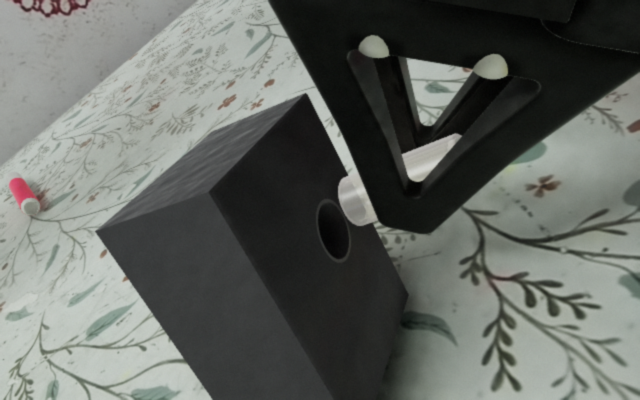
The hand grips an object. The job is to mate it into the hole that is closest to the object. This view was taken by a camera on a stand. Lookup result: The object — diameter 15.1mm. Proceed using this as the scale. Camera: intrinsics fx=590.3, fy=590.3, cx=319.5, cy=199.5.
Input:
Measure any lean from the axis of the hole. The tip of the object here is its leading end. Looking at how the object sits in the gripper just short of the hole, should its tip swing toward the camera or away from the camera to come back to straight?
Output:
Its tip should swing 5° toward the camera.
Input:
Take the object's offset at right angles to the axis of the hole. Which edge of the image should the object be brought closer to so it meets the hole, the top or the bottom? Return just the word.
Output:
bottom
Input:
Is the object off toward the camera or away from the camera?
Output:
away from the camera
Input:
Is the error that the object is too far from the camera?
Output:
Yes
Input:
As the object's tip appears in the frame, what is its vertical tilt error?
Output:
Tip tilted down
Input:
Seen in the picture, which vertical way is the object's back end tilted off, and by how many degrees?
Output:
Up, 3°
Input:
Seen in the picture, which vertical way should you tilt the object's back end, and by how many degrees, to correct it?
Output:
Down, 3°
